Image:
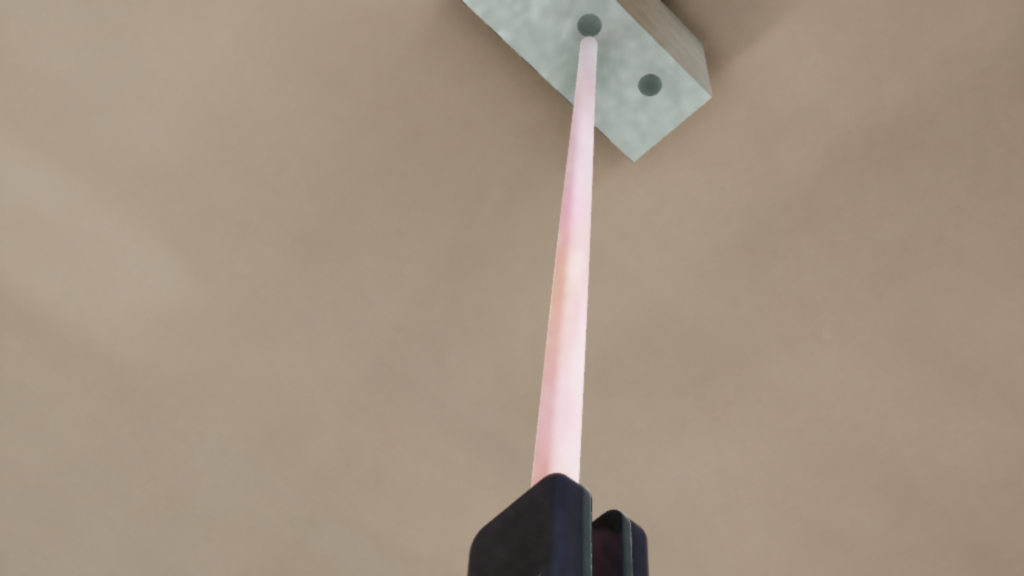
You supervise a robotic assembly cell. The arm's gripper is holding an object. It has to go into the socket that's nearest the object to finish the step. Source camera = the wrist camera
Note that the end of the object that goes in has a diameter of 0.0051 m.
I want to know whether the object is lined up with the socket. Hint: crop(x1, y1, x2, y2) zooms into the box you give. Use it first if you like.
crop(540, 0, 640, 100)
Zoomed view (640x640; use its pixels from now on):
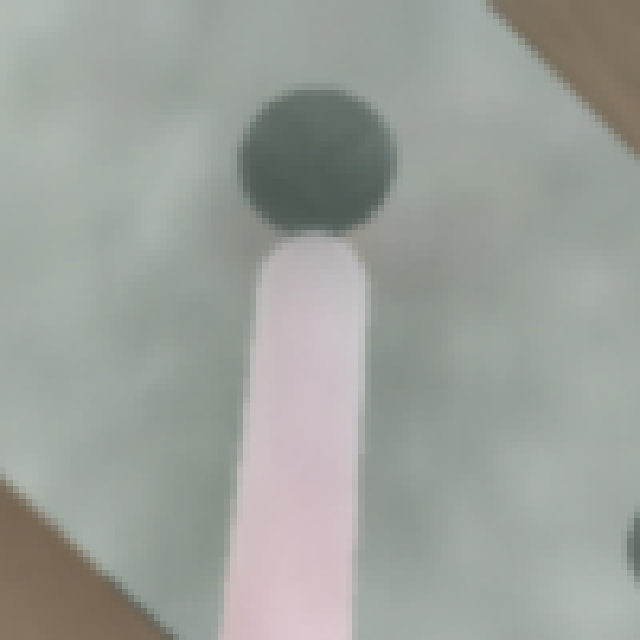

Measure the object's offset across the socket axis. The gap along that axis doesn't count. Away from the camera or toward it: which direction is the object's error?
Away from the camera.

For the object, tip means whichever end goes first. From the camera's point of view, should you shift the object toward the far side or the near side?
The near side

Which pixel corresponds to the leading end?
(314, 268)

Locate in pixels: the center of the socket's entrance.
(317, 163)

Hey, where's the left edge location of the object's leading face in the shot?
(263, 268)

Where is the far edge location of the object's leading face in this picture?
(313, 316)

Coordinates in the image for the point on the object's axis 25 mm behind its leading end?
(295, 512)

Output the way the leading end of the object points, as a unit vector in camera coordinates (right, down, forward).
[0.09, -0.58, 0.81]

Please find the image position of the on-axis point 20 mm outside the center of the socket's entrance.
(314, 339)

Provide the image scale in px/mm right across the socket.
22.6

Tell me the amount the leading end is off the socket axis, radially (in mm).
4 mm
